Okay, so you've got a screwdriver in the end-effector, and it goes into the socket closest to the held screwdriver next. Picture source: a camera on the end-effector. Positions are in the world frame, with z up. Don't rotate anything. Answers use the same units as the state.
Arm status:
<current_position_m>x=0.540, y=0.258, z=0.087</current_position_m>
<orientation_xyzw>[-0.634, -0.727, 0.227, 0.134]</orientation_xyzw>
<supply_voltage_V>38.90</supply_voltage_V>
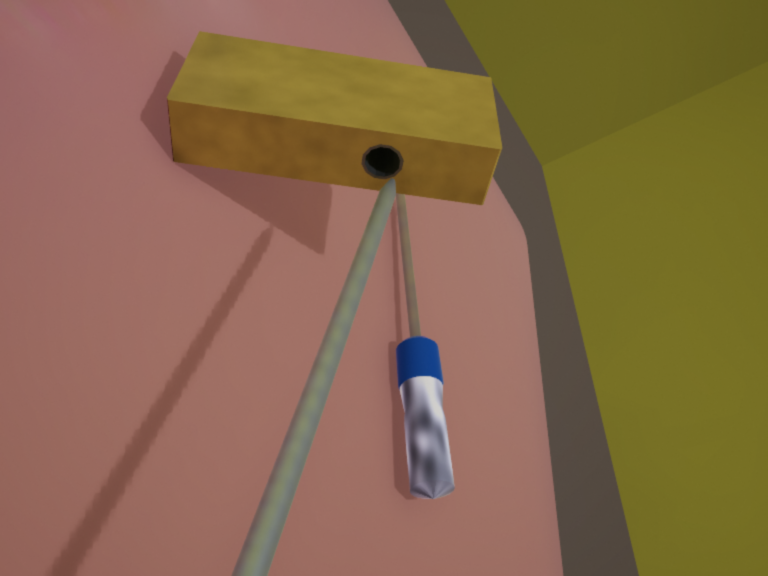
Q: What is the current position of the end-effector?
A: x=0.540, y=0.258, z=0.087
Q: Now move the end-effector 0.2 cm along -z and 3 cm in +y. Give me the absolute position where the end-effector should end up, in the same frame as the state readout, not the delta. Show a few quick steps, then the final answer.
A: Now at x=0.540, y=0.258, z=0.087
Move by x=0.000, y=0.030, z=-0.002
x: 0.540 + 0.000 = 0.540
y: 0.258 + 0.030 = 0.288
z: 0.087 - 0.002 = 0.085
Answer: x=0.540, y=0.288, z=0.085
